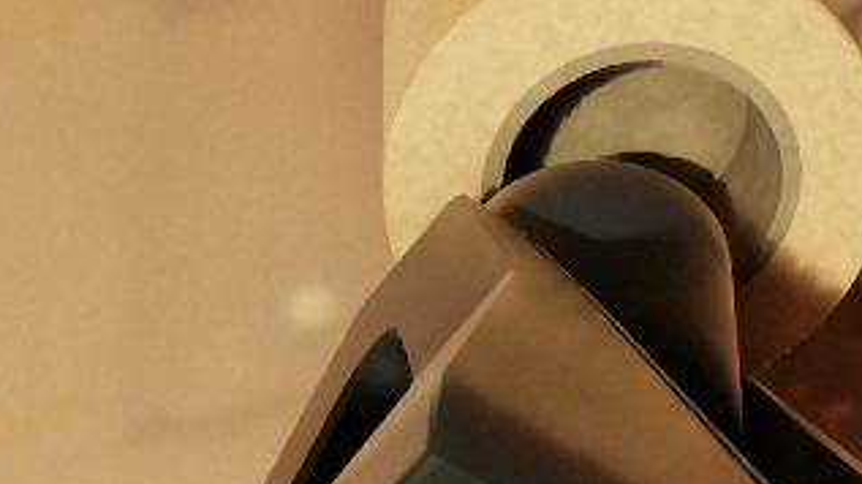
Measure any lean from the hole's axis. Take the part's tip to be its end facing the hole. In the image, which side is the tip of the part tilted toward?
Right
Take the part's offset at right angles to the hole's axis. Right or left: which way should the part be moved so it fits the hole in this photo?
right
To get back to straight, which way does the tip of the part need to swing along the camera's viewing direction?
Away from the camera
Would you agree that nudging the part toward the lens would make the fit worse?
No
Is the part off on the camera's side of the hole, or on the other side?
the other side
